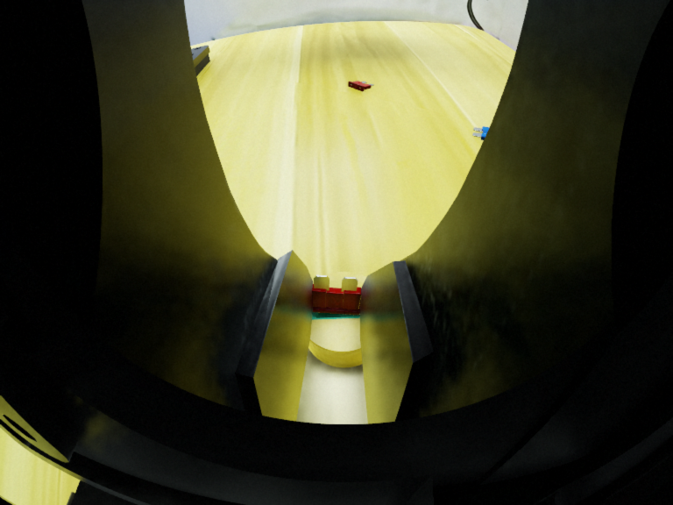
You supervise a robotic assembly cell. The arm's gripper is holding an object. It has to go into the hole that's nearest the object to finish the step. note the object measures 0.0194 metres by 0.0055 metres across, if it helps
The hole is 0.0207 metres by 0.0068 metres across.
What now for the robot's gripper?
Tilt the object's back end 6 deg left and 2 deg to the near side, pivoting on its lower end. Roll it 4 deg counterclockwise, as seen from its back end. Shift the object 3.2 mm right. Then push it straight in.

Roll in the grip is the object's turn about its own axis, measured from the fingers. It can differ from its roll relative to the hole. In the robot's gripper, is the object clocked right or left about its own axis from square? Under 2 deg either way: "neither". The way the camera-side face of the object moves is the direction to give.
neither

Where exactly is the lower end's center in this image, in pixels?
(334, 307)

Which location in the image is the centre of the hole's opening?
(342, 309)

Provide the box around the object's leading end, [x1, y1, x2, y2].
[307, 299, 360, 315]

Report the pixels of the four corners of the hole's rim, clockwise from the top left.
(315, 302), (369, 299), (371, 315), (315, 318)

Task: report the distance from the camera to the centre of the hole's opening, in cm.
12.2 cm

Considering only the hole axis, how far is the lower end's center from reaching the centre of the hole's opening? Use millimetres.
1.9 mm

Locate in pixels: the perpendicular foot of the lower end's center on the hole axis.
(342, 306)

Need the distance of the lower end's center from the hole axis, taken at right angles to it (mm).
3.2
